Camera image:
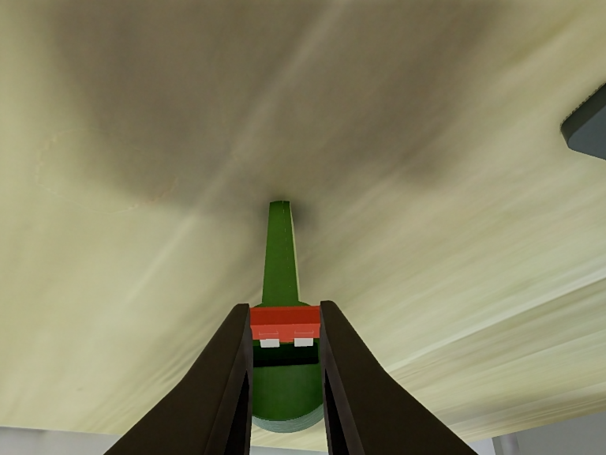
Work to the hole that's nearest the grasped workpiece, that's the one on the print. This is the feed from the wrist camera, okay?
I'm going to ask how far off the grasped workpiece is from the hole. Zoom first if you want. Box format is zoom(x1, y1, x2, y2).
zoom(230, 290, 380, 440)
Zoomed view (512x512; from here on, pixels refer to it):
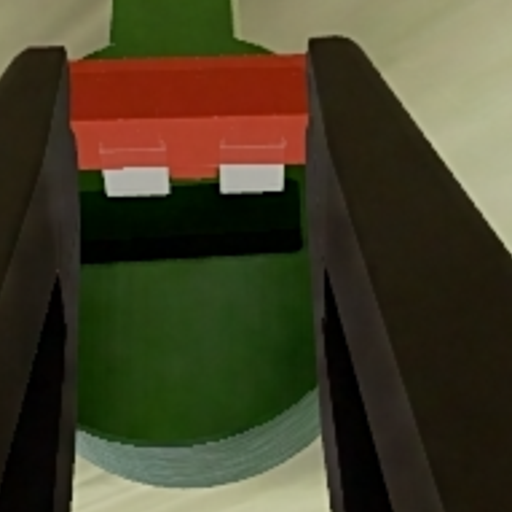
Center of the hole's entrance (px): (172, 222)
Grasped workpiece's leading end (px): (195, 190)
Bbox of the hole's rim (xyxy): [43, 178, 302, 266]
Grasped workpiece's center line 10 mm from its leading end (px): (192, 140)
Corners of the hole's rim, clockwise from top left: (46, 193), (298, 178), (302, 251), (43, 266)
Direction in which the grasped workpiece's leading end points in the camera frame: [-0.01, 0.56, 0.83]
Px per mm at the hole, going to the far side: 12.5
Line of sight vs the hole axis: 20.4 deg
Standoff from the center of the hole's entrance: 1.1 mm
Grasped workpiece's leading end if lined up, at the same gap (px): (170, 217)
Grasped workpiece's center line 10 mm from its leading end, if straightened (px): (180, 140)

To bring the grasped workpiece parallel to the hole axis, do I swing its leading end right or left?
Right

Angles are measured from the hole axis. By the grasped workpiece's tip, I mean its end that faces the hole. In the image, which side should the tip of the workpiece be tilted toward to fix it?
Right

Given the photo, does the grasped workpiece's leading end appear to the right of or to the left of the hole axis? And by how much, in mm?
2.4 mm right

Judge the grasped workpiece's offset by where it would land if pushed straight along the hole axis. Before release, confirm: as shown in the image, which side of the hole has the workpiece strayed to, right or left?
Right

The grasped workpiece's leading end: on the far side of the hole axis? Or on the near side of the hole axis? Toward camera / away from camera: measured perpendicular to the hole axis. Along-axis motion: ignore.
Far side
